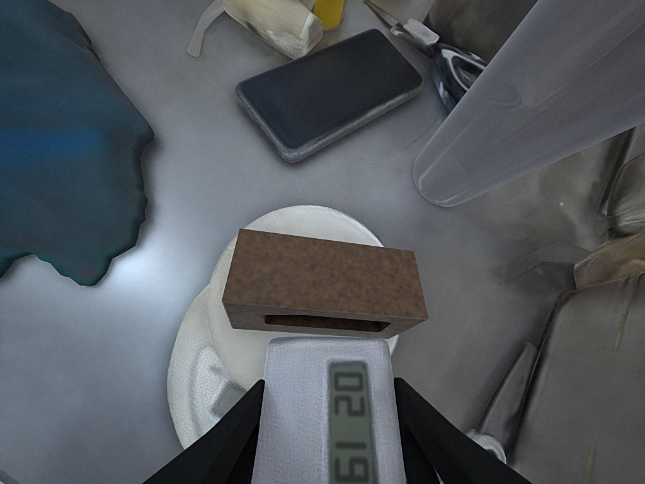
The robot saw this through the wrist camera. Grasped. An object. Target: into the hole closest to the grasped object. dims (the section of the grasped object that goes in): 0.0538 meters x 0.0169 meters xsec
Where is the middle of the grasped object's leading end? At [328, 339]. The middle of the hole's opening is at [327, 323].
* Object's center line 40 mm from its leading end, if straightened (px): [328, 454]
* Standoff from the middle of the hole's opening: 4.5 mm

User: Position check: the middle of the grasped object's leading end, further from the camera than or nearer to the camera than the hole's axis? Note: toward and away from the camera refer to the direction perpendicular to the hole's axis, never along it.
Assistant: Further

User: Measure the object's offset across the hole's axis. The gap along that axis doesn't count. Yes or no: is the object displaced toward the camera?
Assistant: No
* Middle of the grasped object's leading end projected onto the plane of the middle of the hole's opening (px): [328, 329]
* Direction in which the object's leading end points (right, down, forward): [0.02, -0.83, 0.55]

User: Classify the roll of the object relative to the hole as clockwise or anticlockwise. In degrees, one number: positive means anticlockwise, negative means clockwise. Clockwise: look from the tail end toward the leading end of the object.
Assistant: 12.2

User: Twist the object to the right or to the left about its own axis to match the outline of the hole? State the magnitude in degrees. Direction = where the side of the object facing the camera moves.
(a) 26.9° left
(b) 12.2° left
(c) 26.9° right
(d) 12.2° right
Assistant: d
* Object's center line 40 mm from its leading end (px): [328, 454]
